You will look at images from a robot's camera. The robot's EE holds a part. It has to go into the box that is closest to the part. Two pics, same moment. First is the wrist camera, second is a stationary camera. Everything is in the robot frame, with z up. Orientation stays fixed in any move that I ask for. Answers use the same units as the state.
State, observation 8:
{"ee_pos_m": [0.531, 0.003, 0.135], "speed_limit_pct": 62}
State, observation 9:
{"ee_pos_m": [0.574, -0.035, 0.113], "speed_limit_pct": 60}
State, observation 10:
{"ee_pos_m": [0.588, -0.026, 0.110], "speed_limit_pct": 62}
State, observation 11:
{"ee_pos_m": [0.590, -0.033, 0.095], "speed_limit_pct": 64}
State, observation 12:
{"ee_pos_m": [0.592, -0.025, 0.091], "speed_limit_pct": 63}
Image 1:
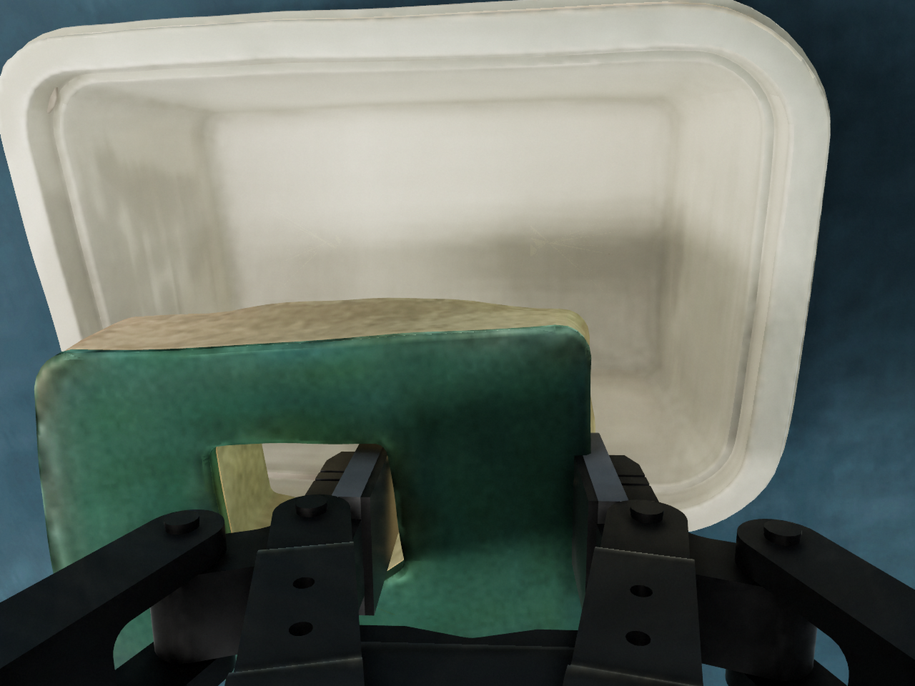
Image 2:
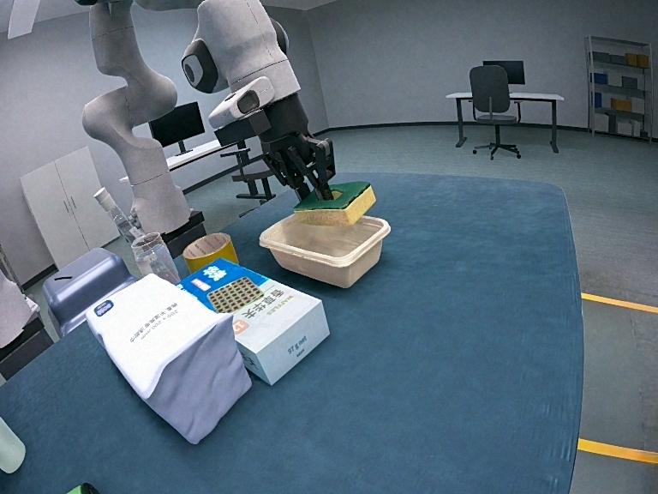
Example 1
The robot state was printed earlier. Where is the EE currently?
[0.592, -0.025, 0.091]

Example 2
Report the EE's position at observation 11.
[0.590, -0.033, 0.095]
